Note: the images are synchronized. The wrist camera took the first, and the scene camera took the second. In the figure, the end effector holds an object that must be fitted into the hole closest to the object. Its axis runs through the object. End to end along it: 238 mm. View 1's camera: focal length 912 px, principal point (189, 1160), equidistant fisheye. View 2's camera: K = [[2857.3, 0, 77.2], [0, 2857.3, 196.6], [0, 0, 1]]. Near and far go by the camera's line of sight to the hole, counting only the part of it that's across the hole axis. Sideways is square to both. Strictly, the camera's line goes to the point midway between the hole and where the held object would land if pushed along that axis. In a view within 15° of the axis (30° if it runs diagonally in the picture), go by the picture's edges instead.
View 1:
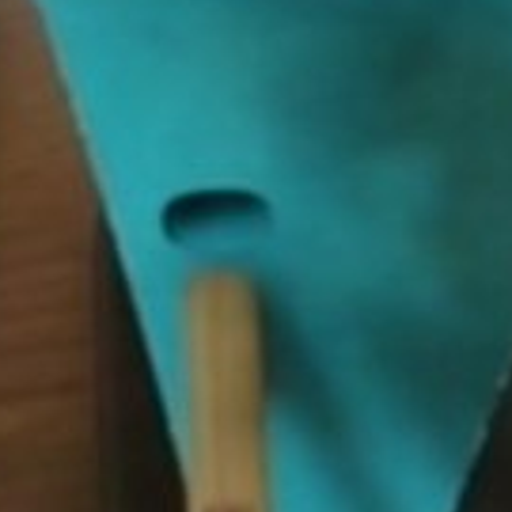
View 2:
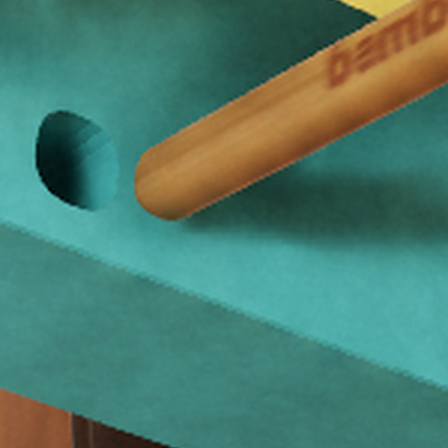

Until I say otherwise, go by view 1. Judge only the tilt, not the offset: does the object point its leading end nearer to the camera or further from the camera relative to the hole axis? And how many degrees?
Nearer, 3.6°
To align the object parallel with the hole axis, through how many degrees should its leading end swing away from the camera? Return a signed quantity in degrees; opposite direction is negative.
3.6
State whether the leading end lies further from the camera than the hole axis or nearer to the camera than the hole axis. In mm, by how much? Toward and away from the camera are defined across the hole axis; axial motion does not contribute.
Further, 8.5 mm
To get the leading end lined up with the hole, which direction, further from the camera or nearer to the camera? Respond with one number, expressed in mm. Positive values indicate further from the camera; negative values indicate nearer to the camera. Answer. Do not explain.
-8.5
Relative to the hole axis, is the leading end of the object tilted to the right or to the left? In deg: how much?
Right, 1.1°
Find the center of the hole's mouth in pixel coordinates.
(216, 220)
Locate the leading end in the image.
(218, 281)
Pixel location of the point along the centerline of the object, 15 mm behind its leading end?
(224, 394)
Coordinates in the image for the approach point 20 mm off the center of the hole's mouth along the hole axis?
(229, 371)
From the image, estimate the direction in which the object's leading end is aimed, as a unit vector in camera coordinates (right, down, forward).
[-0.03, -0.95, -0.31]
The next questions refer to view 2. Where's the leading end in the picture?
(155, 189)
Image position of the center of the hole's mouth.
(77, 160)
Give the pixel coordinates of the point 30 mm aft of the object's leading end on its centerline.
(361, 78)
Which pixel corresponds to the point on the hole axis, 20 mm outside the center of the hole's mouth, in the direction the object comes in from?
(197, 78)
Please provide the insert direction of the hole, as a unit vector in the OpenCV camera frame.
[-0.56, 0.37, 0.74]
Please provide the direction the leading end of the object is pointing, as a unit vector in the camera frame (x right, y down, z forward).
[-0.60, 0.33, 0.72]
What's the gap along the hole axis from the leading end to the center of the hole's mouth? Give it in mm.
1.4 mm
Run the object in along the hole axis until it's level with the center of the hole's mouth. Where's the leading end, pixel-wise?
(147, 194)
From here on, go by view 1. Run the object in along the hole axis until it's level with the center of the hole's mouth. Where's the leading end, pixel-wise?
(217, 272)
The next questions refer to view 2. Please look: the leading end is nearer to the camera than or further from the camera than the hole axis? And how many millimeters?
Further, 5.3 mm
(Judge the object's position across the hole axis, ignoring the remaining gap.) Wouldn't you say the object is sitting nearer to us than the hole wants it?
No
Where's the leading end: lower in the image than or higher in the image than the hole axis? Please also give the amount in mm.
Lower, 6.6 mm
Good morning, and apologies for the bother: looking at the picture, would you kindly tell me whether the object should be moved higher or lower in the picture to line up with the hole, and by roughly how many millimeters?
Higher, by 6.6 mm
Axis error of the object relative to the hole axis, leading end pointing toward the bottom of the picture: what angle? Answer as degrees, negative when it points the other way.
-3.4
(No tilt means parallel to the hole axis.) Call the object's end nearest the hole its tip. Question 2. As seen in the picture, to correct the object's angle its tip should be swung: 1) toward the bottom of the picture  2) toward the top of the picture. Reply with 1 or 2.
1
